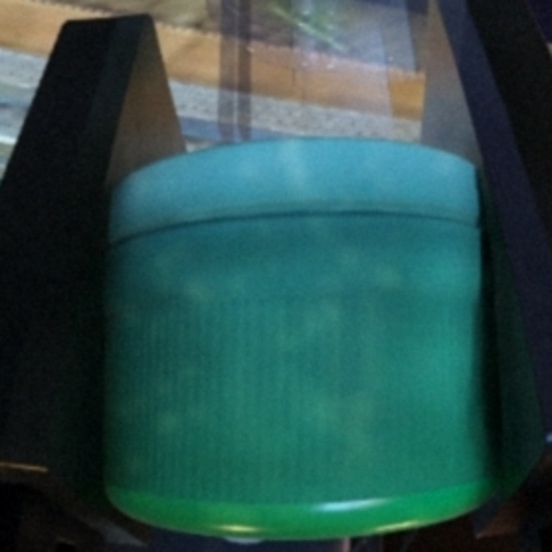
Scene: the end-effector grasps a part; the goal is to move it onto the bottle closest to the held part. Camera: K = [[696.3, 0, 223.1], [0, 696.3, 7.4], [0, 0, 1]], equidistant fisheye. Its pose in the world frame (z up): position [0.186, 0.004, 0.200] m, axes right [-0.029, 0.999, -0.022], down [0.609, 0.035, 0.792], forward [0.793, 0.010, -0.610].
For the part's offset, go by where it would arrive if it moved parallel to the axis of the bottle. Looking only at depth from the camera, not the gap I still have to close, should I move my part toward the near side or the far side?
Toward the far side.

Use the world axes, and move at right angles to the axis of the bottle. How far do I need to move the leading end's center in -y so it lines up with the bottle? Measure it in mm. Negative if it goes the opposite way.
-4.5

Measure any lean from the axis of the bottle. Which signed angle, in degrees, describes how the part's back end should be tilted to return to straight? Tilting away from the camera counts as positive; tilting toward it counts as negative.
-4°

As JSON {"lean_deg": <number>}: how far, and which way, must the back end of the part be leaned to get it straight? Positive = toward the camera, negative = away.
{"lean_deg": 4}

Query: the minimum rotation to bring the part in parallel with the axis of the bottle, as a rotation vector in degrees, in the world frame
[1, -4, 0]

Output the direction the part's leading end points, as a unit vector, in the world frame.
[-0.07, -0.01, -1.00]

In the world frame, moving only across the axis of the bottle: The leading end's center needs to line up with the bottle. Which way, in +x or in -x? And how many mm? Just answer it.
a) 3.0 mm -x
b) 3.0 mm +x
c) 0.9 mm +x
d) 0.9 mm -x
c

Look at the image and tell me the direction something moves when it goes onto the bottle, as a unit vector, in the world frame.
[0.00, 0.00, -1.00]

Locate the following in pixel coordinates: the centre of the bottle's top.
(355, 141)

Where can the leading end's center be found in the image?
(298, 206)

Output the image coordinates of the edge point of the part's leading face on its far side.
(307, 249)

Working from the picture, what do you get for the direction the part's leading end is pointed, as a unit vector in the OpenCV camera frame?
[0.01, -0.83, 0.55]

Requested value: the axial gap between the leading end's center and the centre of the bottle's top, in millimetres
5.5 mm

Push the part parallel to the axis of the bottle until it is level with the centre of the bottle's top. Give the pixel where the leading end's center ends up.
(296, 135)

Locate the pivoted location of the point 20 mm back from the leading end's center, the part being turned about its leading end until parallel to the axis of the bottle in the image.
(302, 504)
